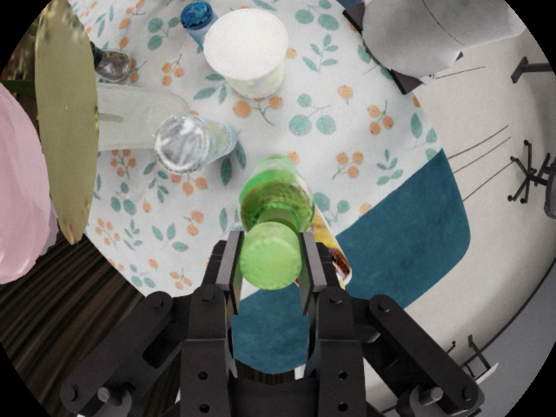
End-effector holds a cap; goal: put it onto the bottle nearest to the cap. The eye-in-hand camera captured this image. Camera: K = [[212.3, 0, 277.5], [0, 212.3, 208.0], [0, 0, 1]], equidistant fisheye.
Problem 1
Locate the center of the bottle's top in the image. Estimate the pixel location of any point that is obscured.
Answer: [276, 238]
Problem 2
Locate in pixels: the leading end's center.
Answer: [271, 247]
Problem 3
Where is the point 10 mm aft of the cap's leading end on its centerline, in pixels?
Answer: [270, 257]
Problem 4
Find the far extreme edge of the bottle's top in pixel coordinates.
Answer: [276, 257]
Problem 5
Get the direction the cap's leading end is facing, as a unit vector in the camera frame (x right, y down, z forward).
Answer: [0.00, -0.33, 0.95]
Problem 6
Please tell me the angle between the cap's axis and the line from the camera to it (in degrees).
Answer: 29.6 deg
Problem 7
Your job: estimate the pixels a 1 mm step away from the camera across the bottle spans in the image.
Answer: 1.5
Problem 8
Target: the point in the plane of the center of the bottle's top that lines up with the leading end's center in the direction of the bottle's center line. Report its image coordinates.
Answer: [271, 234]
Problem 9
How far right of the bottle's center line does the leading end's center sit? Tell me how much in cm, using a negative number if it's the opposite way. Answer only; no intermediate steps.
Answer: -0.30
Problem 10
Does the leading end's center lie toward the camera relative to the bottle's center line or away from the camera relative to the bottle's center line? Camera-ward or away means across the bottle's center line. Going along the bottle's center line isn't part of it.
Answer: Toward
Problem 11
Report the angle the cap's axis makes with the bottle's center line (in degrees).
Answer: 0.9 deg
